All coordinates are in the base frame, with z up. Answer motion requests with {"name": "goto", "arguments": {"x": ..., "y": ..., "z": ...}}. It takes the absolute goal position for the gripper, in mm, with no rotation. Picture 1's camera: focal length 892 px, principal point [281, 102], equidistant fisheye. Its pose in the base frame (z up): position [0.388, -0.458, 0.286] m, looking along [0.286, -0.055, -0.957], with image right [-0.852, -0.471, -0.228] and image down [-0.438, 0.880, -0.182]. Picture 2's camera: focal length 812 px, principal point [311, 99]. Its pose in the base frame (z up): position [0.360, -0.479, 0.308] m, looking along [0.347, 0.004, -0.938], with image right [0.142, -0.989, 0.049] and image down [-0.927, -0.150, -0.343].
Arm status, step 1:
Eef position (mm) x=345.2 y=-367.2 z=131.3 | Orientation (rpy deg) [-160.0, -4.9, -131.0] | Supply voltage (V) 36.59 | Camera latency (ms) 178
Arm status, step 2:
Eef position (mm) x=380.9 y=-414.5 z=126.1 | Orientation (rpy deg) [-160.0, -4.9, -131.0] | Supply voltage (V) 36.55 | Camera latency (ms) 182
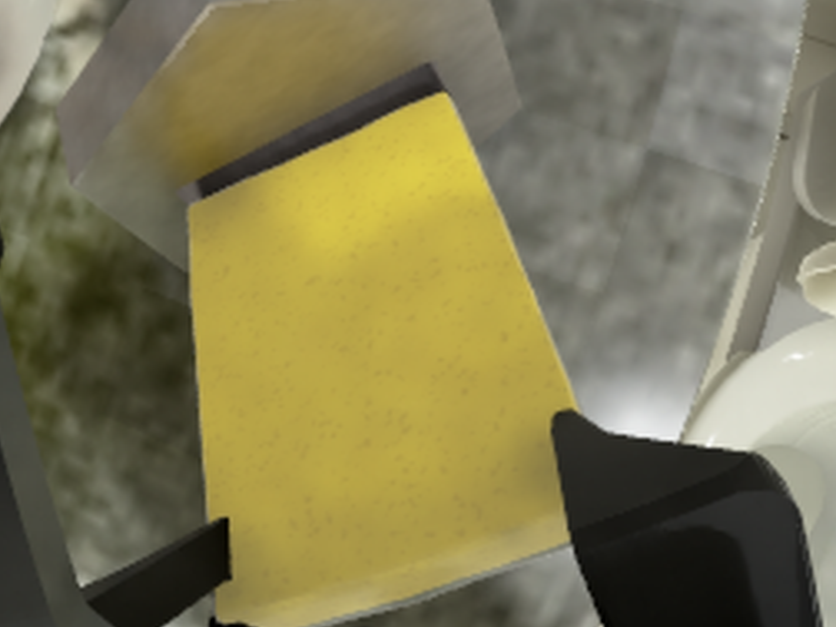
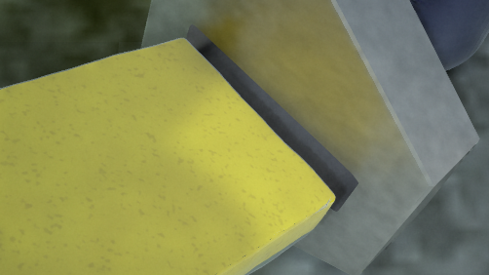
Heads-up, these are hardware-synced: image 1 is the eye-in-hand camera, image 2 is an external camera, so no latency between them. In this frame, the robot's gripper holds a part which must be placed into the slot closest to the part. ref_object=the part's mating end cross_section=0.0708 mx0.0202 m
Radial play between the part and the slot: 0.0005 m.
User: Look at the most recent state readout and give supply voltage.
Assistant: 36.55 V
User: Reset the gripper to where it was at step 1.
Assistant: {"name": "goto", "arguments": {"x": 345.2, "y": -367.2, "z": 131.3}}
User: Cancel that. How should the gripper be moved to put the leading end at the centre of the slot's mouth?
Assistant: {"name": "goto", "arguments": {"x": 386.9, "y": -418.8, "z": 124.9}}
